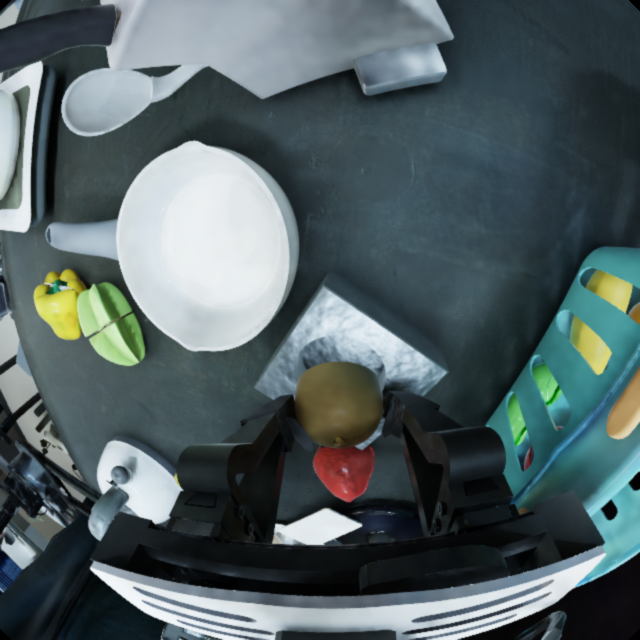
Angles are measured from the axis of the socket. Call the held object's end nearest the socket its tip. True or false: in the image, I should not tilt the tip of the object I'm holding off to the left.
True
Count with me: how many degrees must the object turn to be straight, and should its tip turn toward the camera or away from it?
15 degrees, away from the camera.
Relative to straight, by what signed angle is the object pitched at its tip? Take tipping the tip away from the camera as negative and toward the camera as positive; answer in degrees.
+15°
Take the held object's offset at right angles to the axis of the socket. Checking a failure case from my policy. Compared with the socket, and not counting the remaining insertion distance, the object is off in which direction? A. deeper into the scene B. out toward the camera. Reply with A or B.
A
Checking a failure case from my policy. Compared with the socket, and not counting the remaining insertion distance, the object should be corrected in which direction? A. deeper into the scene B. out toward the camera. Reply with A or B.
B
